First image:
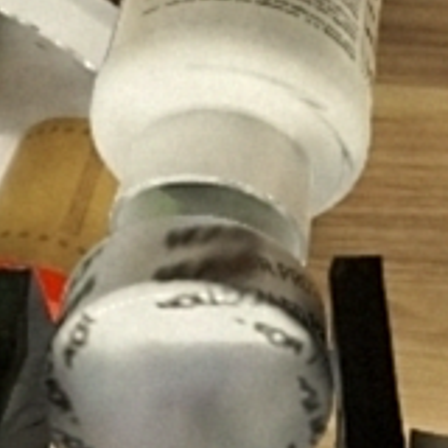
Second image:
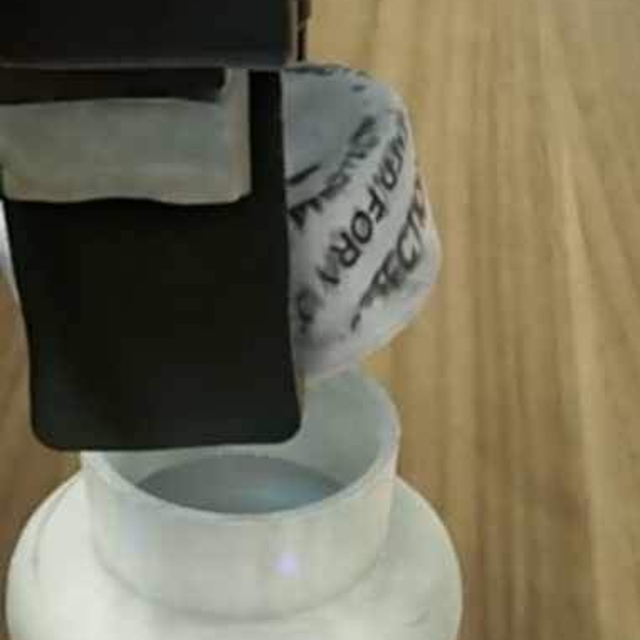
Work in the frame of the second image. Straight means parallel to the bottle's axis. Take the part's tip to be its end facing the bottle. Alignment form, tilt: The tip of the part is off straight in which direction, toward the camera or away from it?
The tip is off straight by 8° toward the camera.
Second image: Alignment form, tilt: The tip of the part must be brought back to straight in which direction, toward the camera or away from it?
The tip must be brought back 8° away from the camera.
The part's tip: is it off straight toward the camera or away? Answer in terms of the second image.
Toward, by 8°.
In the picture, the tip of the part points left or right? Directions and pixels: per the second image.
right
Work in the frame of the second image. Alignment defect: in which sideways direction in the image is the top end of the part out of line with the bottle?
Left
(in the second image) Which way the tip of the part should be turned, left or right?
It should be turned to the left.
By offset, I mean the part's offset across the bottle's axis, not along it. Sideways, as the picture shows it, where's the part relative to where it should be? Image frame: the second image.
Too far right
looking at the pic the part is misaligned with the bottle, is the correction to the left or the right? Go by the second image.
to the left
